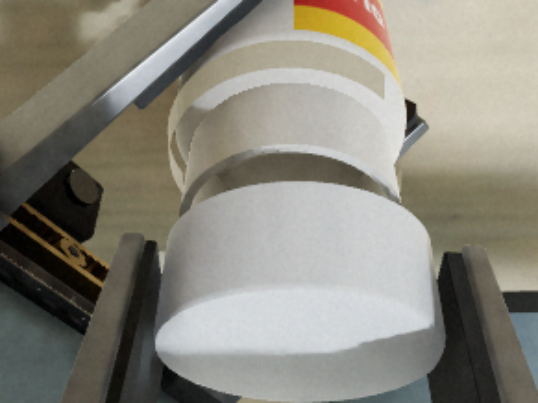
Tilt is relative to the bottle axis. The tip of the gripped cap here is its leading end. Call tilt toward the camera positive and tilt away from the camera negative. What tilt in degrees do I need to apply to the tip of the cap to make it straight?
-8°
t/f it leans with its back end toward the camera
false
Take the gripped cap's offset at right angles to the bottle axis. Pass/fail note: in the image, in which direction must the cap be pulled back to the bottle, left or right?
Left
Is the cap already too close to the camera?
No
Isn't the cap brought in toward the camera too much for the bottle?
No
